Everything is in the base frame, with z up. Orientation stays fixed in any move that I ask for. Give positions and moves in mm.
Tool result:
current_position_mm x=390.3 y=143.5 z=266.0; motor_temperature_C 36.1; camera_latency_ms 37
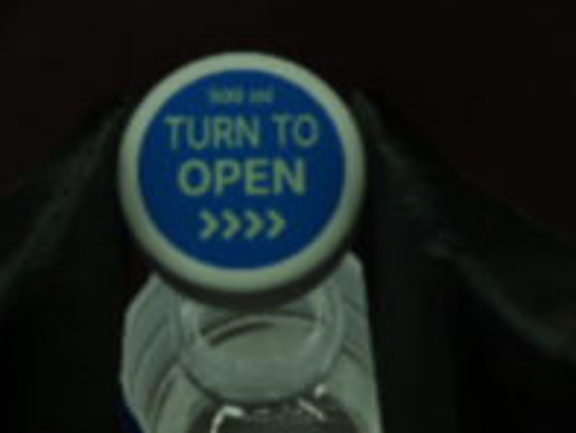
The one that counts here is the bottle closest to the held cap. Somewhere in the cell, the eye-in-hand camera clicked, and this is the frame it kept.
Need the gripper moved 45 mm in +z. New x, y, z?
x=390.3 y=143.5 z=311.0
